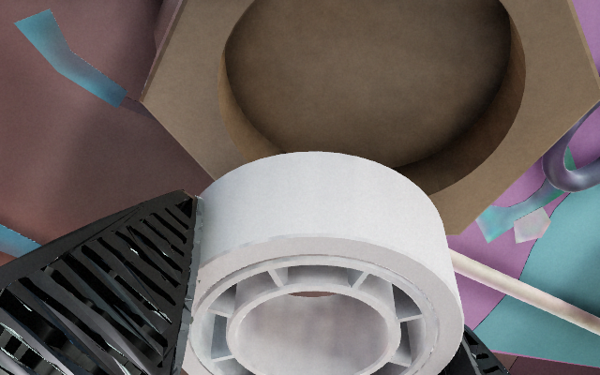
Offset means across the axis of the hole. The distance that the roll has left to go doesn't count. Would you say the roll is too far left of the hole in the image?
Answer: Yes
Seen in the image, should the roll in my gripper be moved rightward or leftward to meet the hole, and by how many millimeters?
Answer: Rightward, 11.8 mm
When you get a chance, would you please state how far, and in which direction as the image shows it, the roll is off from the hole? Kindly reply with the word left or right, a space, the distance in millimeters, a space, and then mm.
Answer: left 11.8 mm
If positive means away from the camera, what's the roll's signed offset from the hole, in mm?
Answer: +24.6 mm
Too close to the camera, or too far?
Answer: Too far.
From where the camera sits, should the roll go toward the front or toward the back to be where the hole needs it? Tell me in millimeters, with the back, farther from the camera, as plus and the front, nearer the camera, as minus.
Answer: -24.6 mm
